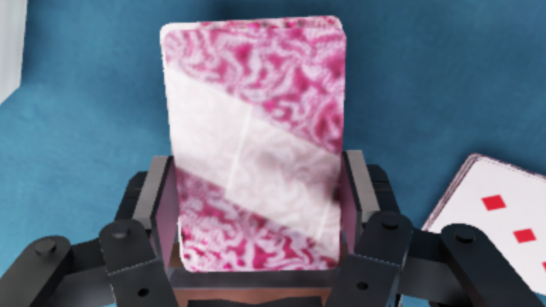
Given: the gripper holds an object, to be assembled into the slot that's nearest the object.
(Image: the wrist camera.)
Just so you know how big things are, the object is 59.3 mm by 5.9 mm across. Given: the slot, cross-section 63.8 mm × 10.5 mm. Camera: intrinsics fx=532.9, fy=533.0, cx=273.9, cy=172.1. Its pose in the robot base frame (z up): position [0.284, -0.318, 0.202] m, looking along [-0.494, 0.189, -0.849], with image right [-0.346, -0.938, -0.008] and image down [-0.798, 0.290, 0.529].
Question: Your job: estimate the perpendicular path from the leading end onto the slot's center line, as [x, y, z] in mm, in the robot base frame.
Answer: [0.8, 2.1, 3.7]

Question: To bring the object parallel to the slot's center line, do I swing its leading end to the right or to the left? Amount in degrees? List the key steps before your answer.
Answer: Leading end at (261, 267)
50 mm back along its center line: (256, 140)
If it were straight, that would be at (258, 151)
The difference has a component of 1.2 px to the left
At about 3.0 px/mm, that's 1.2 / 3.0 = 0.4 mm
Its tail end leans asin(0.4 / 50) = 0° that way
Answer: 0 deg

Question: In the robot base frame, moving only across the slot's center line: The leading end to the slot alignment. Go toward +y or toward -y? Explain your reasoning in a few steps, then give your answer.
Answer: Move to the right ≈ -2.5 mm, along [-0.34, -0.94, -0.06]
Move further from the camera ≈ -3.6 mm, along [0.02, 0.05, -1.00]
y: -2.5 × -0.94 + -3.6 × 0.05 = 2.2 mm
Answer: +y

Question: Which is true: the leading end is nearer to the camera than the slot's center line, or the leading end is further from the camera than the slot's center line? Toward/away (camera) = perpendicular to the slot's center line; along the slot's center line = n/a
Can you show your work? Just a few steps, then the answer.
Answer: Leading end at (261, 267), slot at (255, 277)
Gap along the axis ≈ 1.9 mm
Pushed straight in, it lands at (262, 270)
Its miss has a component of 6.6 px further from the camera
Scale that way ≈ 1.85 px/mm
Offset = 6.6 / 1.85 = 3.6 mm
Answer: further

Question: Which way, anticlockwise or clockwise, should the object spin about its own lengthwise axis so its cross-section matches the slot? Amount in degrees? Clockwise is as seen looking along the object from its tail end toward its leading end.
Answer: clockwise, 1 deg

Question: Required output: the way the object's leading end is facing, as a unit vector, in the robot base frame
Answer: [-0.93, 0.31, 0.18]

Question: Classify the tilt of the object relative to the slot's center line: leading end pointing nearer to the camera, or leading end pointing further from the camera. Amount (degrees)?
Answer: nearer, 11 deg

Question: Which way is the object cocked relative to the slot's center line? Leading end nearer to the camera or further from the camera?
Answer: nearer

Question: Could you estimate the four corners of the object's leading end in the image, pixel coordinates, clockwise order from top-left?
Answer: (189, 265), (334, 260), (336, 269), (187, 273)

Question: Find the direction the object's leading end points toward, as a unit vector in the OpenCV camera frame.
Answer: [0.03, 0.93, 0.36]
